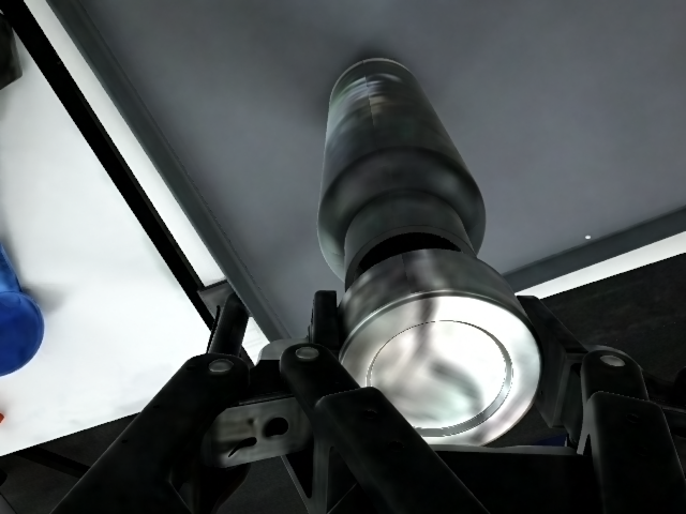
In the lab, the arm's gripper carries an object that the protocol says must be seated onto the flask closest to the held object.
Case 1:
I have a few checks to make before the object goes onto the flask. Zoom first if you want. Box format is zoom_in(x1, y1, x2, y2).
zoom_in(280, 90, 600, 410)
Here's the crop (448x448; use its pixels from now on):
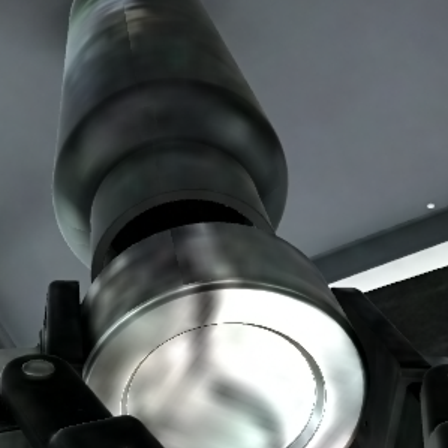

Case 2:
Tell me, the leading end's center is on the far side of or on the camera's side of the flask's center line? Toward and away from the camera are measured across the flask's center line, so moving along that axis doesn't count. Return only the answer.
Camera's side

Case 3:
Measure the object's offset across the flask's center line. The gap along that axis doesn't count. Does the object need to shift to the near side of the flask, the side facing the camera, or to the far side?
far

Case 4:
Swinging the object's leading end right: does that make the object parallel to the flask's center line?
Yes

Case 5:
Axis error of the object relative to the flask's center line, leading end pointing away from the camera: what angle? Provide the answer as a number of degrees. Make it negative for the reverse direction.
2.3
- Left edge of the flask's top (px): [92, 294]
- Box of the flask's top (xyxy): [91, 188, 283, 351]
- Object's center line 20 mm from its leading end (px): [220, 397]
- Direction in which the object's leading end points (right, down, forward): [-0.02, -0.44, 0.90]
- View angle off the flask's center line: 32.9 degrees
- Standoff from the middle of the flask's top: 29.8 mm
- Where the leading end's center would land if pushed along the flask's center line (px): [187, 265]
